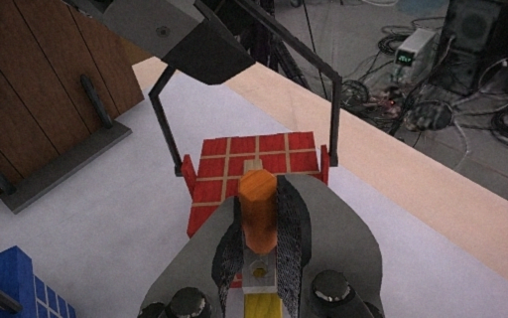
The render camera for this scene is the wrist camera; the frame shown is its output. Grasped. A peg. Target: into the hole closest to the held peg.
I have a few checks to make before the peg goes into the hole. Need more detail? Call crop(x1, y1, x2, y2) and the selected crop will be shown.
crop(220, 210, 320, 310)
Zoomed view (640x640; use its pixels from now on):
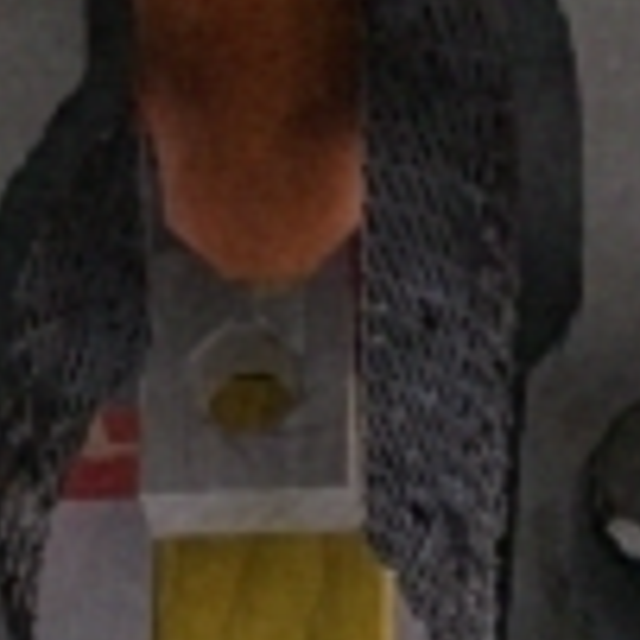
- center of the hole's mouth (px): [245, 379]
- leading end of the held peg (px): [271, 276]
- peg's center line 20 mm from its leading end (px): [262, 158]
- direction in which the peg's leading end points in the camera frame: [0.05, 0.61, 0.79]
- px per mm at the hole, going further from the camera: 12.1
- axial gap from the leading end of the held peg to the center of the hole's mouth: 11.8 mm
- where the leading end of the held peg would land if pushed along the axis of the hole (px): [285, 355]
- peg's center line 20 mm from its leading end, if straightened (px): [243, 122]
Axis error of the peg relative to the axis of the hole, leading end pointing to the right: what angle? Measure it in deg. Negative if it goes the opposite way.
-2
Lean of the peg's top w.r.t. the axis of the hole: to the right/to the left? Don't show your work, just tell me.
right
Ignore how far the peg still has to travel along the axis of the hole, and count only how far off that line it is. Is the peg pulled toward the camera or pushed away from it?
pushed
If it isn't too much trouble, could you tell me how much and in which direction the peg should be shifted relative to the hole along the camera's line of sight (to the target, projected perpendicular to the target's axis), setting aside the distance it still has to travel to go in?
1.3 mm toward the camera
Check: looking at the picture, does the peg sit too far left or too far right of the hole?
Too far right
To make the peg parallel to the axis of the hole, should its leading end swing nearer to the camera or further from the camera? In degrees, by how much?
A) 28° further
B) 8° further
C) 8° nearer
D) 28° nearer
C
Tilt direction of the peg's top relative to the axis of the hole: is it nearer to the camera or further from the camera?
nearer
